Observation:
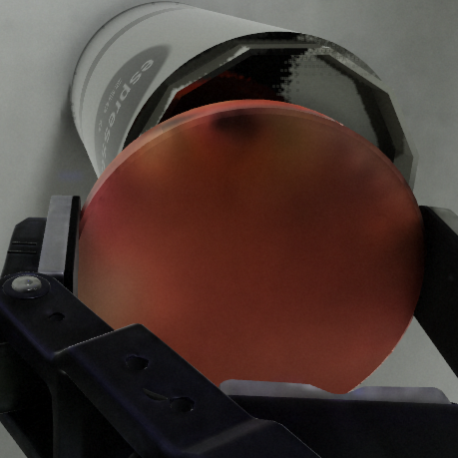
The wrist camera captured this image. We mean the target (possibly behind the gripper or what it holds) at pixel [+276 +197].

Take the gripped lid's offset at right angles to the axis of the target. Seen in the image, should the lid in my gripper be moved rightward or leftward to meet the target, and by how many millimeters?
Rightward, 10 mm
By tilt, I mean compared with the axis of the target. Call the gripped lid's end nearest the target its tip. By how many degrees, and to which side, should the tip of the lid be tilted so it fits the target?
7° to the left
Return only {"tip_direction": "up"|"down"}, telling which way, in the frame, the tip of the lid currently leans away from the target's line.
{"tip_direction": "up"}
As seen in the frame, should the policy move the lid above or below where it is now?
Above
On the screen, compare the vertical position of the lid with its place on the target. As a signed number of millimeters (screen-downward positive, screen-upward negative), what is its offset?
+13 mm
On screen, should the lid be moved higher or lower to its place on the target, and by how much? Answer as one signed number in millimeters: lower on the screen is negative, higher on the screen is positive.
+13 mm
